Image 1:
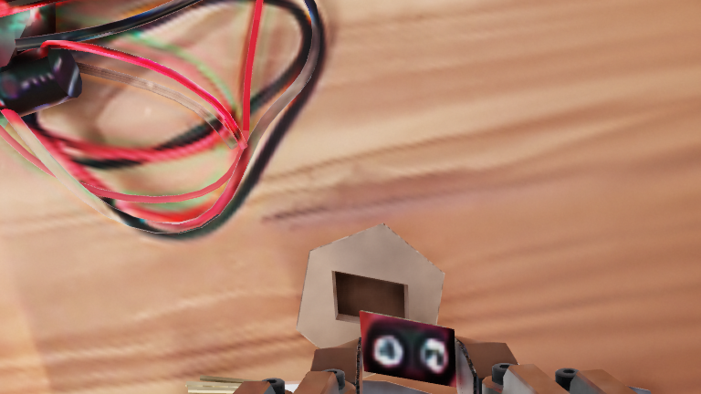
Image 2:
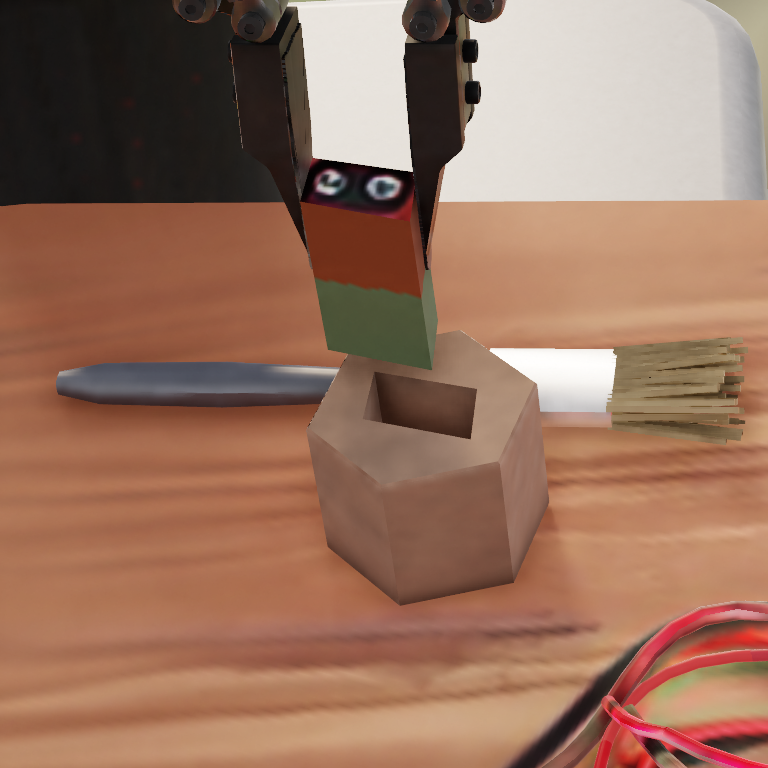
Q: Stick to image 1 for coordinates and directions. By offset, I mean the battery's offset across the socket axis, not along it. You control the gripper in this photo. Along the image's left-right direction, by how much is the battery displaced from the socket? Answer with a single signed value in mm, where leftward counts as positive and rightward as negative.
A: -10 mm
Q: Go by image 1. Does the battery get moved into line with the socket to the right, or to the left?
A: left
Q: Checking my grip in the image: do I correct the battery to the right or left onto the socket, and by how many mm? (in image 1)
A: Left, 10 mm
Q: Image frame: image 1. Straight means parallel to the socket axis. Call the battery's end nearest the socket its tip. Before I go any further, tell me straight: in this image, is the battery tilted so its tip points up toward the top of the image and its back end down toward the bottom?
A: No
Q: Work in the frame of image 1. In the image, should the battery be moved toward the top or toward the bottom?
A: Top
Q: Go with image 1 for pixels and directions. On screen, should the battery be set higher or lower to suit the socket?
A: higher
